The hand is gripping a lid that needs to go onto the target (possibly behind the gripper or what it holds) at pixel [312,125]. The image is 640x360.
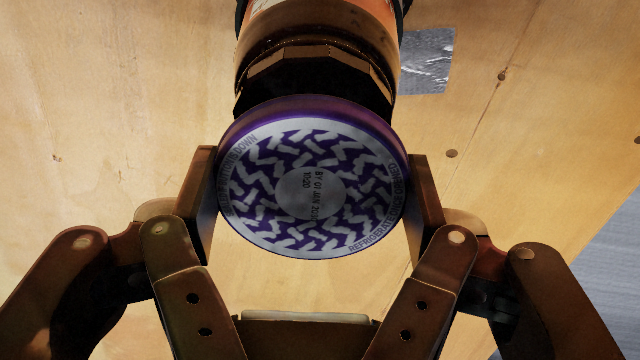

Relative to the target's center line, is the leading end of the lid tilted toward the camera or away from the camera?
Away

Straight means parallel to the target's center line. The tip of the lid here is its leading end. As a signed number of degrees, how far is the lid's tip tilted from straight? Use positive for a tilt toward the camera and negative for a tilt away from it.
-4°

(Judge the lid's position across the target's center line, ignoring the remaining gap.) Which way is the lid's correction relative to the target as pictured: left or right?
Left

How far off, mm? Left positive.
-1 mm

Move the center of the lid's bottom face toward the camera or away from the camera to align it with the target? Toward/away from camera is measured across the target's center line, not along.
Toward
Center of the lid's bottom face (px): [311, 177]
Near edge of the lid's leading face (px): [317, 92]
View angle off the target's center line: 39°
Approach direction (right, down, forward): [0.04, -0.70, 0.71]
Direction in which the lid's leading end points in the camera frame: [0.03, -0.65, 0.76]
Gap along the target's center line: 25 mm
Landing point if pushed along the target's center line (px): [314, 130]
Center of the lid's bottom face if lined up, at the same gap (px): [308, 172]
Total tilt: 4°
